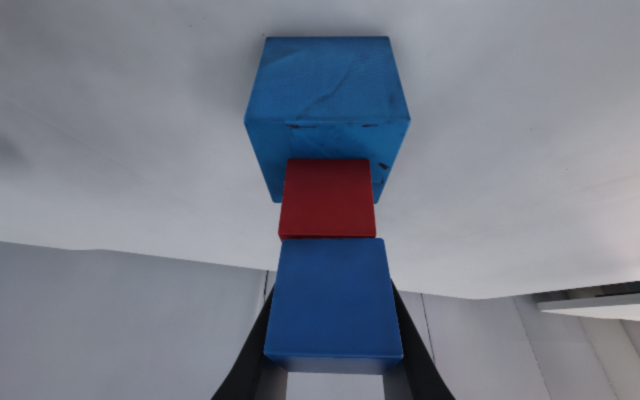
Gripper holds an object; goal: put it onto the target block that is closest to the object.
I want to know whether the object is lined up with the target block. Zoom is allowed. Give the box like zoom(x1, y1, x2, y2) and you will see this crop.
zoom(230, 170, 460, 400)
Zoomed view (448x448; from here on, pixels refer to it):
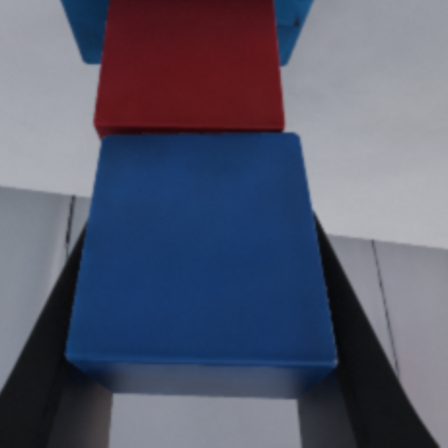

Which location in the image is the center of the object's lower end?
(201,178)

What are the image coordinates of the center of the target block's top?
(187,159)

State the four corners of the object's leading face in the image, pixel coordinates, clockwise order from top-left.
(100,132), (300,129), (280,213), (129,213)

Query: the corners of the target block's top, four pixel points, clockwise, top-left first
(90,125), (288,128), (258,184), (116,181)

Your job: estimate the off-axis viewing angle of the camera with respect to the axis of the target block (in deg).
72

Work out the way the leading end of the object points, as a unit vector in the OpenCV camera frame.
[0.03, -0.74, 0.67]

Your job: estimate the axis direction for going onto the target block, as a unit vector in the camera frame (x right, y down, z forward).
[0.02, -0.86, 0.51]

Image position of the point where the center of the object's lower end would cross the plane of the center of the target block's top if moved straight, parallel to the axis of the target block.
(201,160)

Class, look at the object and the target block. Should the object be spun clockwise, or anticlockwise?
clockwise

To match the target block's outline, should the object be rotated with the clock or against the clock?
with

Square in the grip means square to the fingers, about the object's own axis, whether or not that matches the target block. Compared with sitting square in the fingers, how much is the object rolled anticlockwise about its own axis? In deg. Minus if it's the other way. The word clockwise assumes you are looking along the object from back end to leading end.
1

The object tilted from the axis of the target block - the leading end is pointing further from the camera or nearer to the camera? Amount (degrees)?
12 degrees further

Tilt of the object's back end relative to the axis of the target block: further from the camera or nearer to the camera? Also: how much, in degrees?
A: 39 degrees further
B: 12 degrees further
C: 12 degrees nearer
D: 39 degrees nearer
C

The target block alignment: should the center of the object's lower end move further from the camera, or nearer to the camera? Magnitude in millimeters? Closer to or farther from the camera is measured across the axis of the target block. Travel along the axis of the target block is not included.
0.2 mm nearer

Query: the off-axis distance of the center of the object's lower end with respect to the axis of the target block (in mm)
2.4
